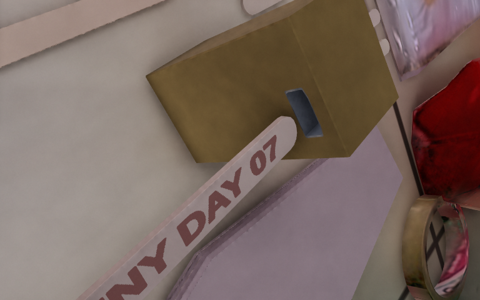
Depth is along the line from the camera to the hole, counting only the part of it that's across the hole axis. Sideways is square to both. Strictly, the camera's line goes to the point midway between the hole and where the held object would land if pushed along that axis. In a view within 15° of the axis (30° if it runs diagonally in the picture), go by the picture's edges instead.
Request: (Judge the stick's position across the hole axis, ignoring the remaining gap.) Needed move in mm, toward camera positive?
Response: 3.6 mm
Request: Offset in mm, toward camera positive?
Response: -3.6 mm
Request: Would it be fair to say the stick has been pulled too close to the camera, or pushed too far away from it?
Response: pushed
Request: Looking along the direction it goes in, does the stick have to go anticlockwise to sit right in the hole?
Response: Yes
